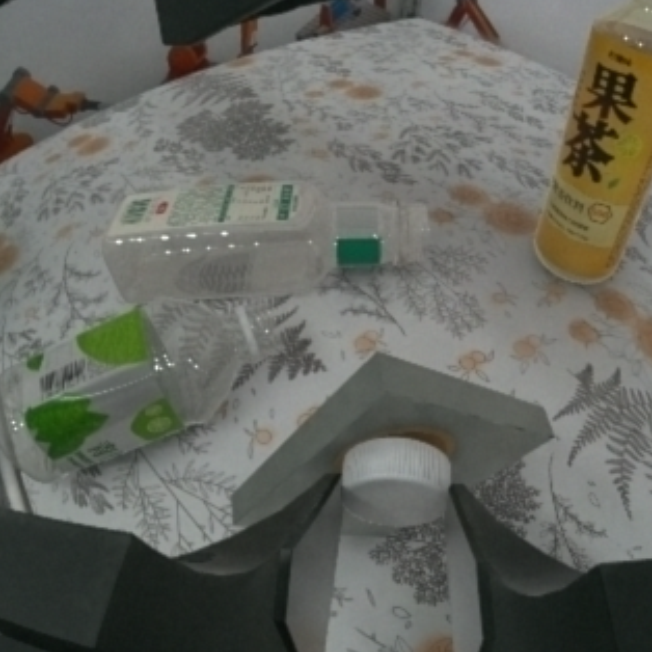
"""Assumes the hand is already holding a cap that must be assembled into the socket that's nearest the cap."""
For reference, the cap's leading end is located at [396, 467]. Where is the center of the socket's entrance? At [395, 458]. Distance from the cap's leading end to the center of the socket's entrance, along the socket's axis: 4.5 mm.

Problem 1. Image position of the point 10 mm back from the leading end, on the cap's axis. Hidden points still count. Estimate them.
[395, 496]
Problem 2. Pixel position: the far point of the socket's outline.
[399, 478]
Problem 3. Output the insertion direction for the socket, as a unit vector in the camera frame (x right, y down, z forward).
[-0.22, -0.81, 0.54]
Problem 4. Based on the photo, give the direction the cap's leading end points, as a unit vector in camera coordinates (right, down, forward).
[0.01, -0.75, 0.67]
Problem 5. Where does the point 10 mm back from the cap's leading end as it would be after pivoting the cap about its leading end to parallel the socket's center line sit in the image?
[403, 497]
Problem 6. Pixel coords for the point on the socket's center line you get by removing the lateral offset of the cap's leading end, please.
[398, 471]
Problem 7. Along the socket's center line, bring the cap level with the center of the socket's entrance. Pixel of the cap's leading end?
[394, 454]
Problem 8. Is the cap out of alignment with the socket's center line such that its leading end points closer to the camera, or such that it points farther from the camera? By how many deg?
8° farther
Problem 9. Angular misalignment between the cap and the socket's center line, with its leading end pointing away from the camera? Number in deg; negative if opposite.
8
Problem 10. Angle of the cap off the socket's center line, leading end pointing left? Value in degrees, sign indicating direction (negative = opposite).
-13
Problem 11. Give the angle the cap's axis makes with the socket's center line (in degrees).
15
